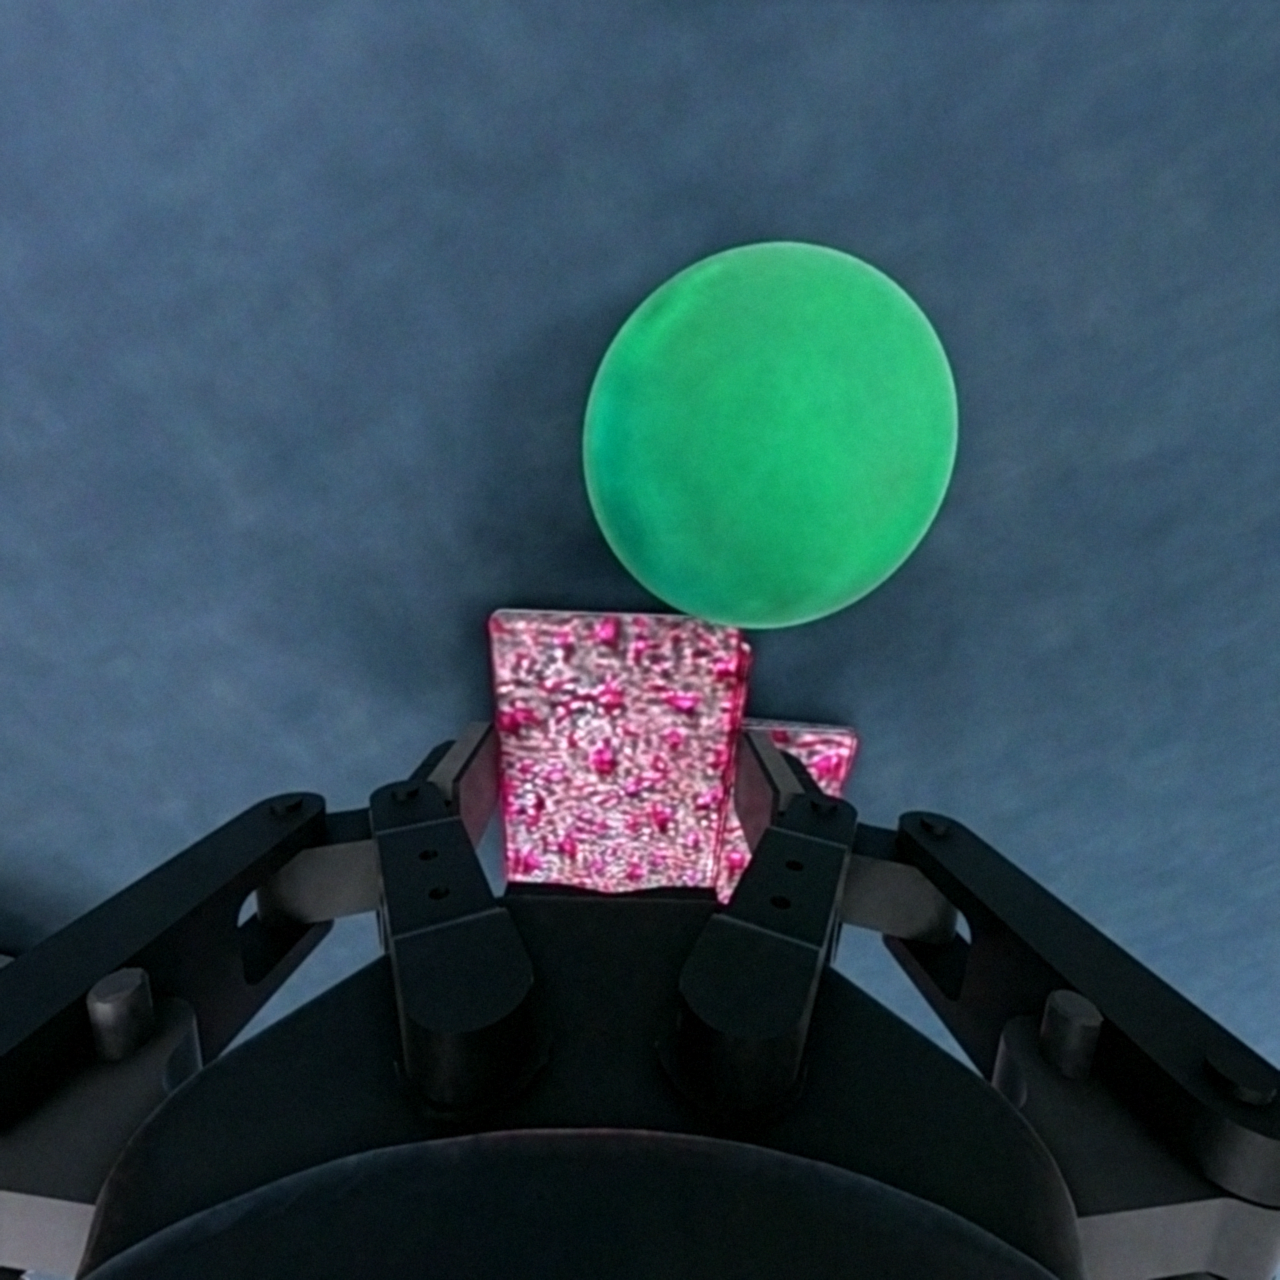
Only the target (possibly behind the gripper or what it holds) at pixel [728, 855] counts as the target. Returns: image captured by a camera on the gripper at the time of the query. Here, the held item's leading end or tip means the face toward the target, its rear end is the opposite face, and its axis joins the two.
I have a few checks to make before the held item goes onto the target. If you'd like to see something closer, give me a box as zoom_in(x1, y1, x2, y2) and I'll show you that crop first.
zoom_in(340, 310, 1100, 1070)
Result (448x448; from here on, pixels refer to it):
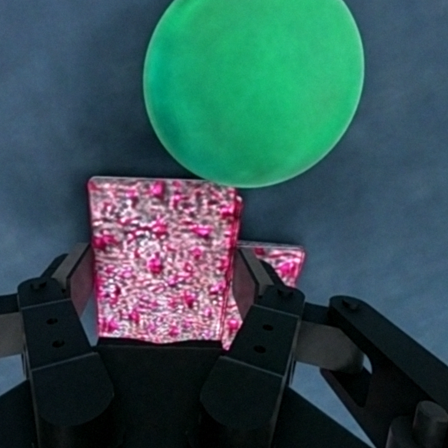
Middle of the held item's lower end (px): [166, 277]
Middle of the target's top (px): [229, 321]
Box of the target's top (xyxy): [165, 243, 306, 383]
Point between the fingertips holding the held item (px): [164, 267]
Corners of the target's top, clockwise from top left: [175, 243], [306, 248], [271, 383], [165, 381]
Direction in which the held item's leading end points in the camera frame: [-0.01, -0.41, 0.91]
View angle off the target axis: 45 deg
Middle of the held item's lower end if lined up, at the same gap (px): [229, 323]
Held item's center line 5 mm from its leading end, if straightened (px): [166, 284]
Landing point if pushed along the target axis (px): [166, 275]
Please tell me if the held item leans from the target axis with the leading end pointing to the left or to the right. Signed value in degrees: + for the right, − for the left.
1
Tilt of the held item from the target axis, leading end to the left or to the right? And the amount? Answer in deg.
Right, 1 deg
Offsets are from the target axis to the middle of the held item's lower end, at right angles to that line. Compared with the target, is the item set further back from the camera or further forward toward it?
Further forward
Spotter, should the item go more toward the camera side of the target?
No
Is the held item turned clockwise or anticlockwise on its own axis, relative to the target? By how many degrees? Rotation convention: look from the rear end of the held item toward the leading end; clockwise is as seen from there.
0 deg
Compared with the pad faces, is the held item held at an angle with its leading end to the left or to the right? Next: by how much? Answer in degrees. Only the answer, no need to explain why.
0 deg
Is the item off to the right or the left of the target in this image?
The left
